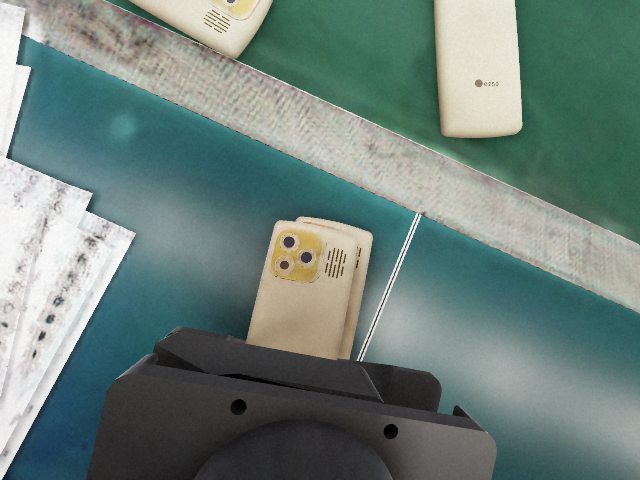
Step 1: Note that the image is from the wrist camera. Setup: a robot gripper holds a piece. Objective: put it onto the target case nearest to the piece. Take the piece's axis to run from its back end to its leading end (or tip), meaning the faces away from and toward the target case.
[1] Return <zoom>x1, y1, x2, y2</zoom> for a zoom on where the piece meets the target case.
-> <zoom>110, 120, 470, 480</zoom>
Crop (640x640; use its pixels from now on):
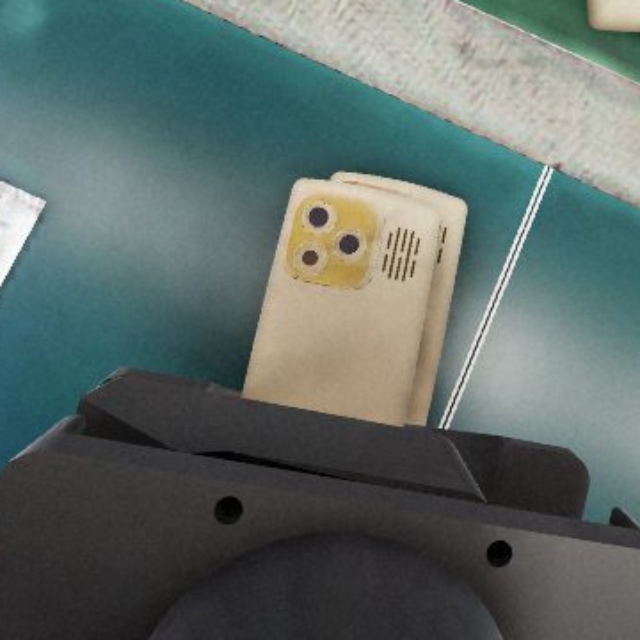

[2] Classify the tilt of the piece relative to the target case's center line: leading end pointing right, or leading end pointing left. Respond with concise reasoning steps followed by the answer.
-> Leading end at (329, 384)
10 mm back along its center line: (329, 394)
If it were straight, that would be at (327, 394)
The difference has a component of 2.3 px right
At about 3.13 px/mm, that's 2.3 / 3.13 = 0.7 mm
Its back end leans asin(0.7 / 10) = 4° that way, so its leading end points left
So: Left

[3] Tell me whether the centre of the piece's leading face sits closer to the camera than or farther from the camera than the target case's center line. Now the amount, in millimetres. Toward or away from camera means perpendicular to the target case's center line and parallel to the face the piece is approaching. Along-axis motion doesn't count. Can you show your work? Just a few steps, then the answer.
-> Leading end at (329, 384), target case at (360, 367)
Gap along the axis ≈ 3.9 mm
Pushed straight on, it lands at (329, 381)
Its miss has a component of 15.5 px farther from the camera
Scale that way ≈ 2.91 px/mm
Offset = 15.5 / 2.91 = 5.3 mm
So: Farther, 5.3 mm

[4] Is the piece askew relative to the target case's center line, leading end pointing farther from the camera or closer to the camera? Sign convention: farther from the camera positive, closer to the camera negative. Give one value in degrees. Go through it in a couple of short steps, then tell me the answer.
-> Leading end at (329, 384)
10 mm back along its center line: (329, 394)
If it were straight, that would be at (327, 394)
The difference has a component of 0.2 px farther from the camera
At about 3.16 px/mm, that's 0.2 / 3.16 = 0.1 mm
Its back end leans asin(0.1 / 10) = 1° that way, so its leading end points closer to the camera
So: -1

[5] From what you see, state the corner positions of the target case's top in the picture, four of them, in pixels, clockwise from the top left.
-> (331, 175), (460, 201), (390, 563), (257, 539)

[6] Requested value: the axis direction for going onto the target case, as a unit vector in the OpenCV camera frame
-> [-0.03, 0.03, 1.00]

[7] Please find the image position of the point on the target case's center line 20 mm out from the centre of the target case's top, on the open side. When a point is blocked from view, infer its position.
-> (361, 385)

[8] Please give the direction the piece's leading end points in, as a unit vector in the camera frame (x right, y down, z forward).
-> [-0.11, 0.02, 0.99]
